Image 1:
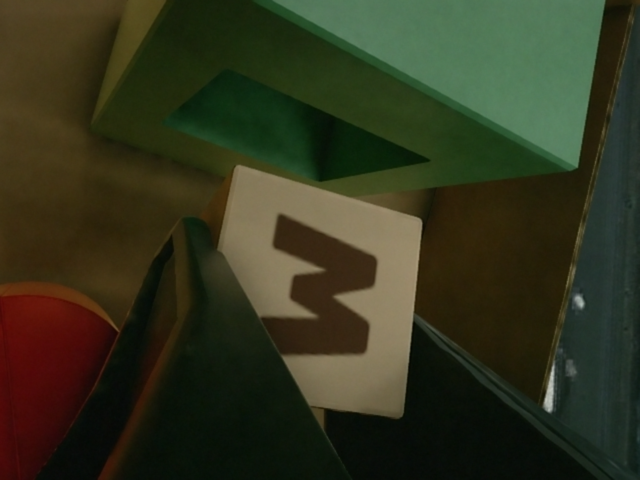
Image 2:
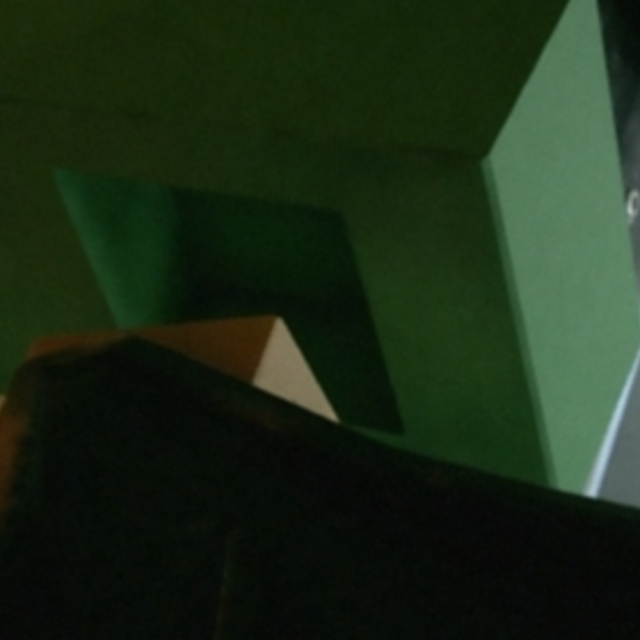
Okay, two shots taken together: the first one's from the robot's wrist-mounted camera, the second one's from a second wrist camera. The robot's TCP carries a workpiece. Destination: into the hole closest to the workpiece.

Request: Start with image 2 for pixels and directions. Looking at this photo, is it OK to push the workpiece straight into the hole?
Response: Not yet. Swing the workpiece's back end 7 degrees to the left and 6 degrees away from the viewer, pivoting on its leading end. Roll it 10 degrees clockwise, as seen from its back end. Shift the workpiece 4.7 mm to the left and 2.5 mm toward the viewer. Then slide it straight in.
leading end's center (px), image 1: (299, 217)
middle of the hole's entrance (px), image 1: (285, 140)
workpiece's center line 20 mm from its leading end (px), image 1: (279, 334)
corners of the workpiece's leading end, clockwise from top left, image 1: (234, 161), (425, 217), (341, 253), (197, 216)
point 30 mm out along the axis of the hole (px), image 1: (244, 310)
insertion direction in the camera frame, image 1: [0.22, -0.97, 0.12]
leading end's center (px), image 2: (210, 417)
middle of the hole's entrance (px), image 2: (229, 303)
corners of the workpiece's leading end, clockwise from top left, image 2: (33, 334), (280, 310), (387, 501), (151, 507)
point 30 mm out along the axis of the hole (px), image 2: (102, 510)
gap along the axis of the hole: 12.5 mm
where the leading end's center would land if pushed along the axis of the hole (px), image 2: (259, 335)
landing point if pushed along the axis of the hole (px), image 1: (315, 147)
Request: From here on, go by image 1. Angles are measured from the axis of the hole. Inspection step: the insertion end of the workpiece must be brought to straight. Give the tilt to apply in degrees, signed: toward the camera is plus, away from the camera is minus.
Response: 9°
